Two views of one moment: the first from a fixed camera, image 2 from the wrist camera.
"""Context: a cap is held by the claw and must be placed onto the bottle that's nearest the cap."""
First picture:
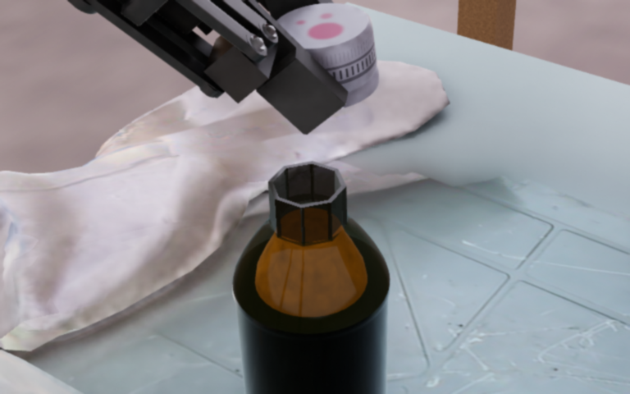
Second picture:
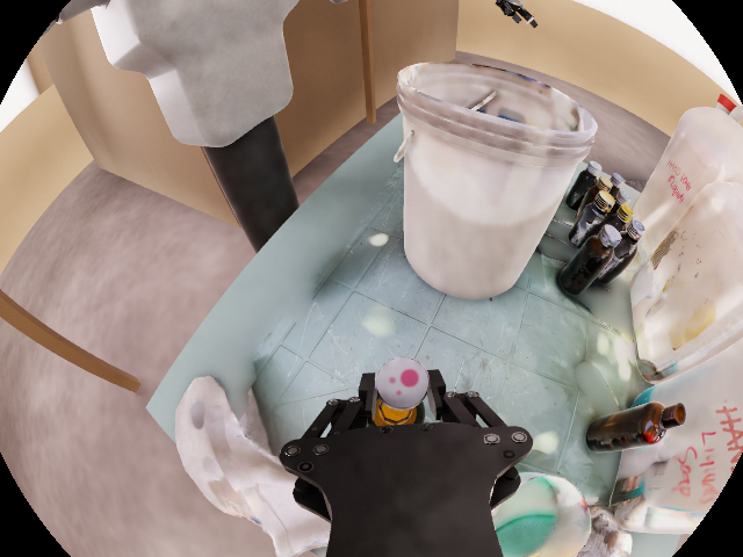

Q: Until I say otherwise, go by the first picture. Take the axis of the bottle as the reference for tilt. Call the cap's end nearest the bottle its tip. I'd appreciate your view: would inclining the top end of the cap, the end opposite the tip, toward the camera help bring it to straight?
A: Yes
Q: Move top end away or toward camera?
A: toward
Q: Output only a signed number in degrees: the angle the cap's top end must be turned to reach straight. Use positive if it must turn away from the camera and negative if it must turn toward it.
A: -2
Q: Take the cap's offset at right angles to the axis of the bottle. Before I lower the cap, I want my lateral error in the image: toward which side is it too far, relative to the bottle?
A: The right.
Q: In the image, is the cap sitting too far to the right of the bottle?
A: Yes
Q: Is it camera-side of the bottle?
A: Yes.
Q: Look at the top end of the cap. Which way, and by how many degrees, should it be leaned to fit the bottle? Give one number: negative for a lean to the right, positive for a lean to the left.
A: -5°
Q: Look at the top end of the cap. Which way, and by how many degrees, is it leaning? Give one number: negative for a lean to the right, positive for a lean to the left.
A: +5°
